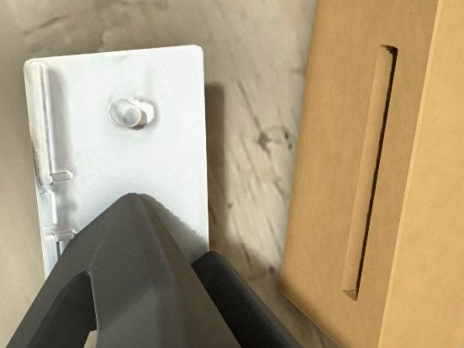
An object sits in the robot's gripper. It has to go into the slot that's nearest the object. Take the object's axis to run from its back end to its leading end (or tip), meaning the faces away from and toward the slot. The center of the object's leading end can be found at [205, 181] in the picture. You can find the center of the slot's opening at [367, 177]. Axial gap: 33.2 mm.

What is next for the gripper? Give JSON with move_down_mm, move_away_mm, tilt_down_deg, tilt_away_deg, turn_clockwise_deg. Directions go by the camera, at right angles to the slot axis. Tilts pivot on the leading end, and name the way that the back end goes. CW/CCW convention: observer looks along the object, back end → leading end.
{"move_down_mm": -0.4, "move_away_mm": 4.3, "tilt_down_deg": -8, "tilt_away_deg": 1, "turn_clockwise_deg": 1}
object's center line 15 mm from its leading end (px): [116, 196]
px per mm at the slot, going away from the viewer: 3.3
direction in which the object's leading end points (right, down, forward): [0.93, -0.14, 0.33]
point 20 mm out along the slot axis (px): [267, 178]
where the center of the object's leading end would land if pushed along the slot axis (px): [382, 179]
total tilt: 8 degrees
